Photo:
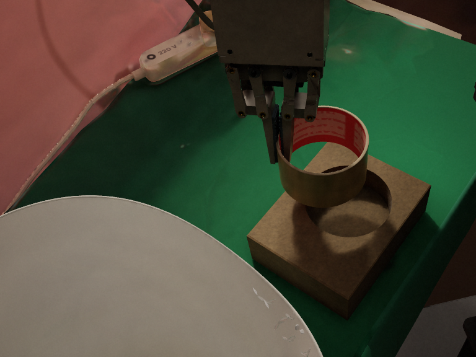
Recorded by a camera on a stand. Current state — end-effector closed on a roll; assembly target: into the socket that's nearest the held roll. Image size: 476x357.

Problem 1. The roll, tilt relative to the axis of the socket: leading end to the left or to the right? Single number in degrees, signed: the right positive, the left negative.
0
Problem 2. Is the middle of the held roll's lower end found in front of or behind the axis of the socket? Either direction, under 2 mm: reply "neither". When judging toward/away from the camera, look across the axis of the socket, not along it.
behind
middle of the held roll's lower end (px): [322, 172]
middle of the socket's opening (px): [347, 199]
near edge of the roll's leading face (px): [322, 208]
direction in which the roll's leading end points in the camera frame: [0.13, 0.60, 0.79]
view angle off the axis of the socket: 34 deg
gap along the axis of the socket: 0.0315 m
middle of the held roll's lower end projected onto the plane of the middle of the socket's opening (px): [323, 191]
